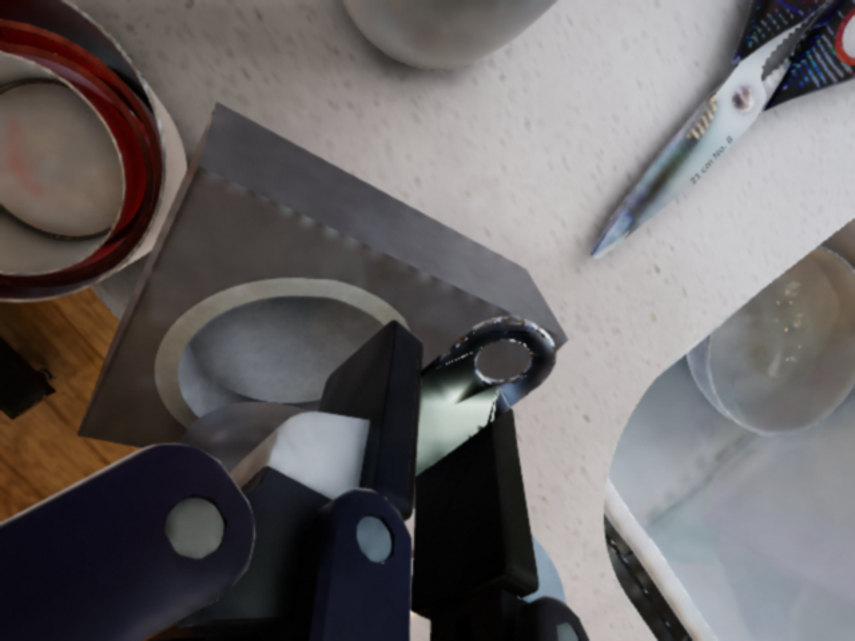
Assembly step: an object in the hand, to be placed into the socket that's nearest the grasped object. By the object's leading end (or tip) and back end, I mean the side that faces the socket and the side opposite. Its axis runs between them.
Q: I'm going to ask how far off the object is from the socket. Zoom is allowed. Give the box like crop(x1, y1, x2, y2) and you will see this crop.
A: crop(160, 200, 530, 570)
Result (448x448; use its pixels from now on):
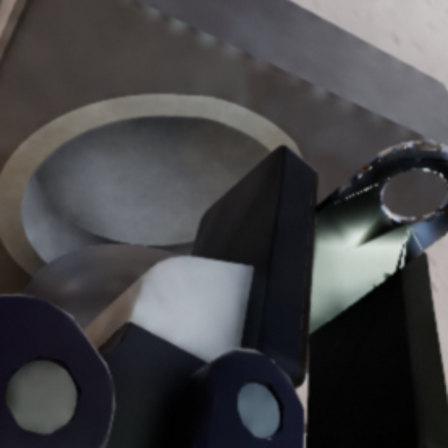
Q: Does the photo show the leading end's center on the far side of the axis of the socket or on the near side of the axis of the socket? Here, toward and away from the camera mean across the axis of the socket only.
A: far side
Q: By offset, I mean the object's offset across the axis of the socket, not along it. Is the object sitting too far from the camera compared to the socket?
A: Yes
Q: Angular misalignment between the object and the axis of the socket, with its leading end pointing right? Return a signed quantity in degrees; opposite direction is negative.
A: 14
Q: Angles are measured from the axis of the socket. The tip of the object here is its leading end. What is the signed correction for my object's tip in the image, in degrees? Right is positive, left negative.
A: -14°
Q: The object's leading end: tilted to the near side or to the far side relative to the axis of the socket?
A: far side
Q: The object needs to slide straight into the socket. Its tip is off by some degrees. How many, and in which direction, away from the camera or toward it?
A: 3 degrees, away from the camera.
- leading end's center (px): (142, 321)
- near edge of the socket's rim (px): (166, 113)
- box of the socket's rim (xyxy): [21, 115, 291, 297]
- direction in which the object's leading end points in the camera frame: [0.02, -0.59, 0.81]
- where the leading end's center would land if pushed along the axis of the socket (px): (142, 293)
